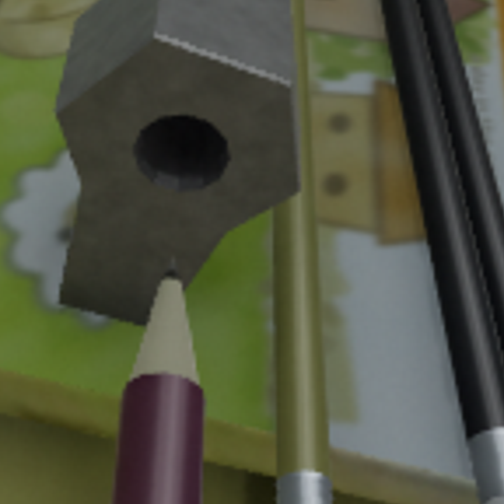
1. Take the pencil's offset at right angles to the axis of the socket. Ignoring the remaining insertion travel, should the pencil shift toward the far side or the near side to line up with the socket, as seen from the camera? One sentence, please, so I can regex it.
It should shift toward the far side.
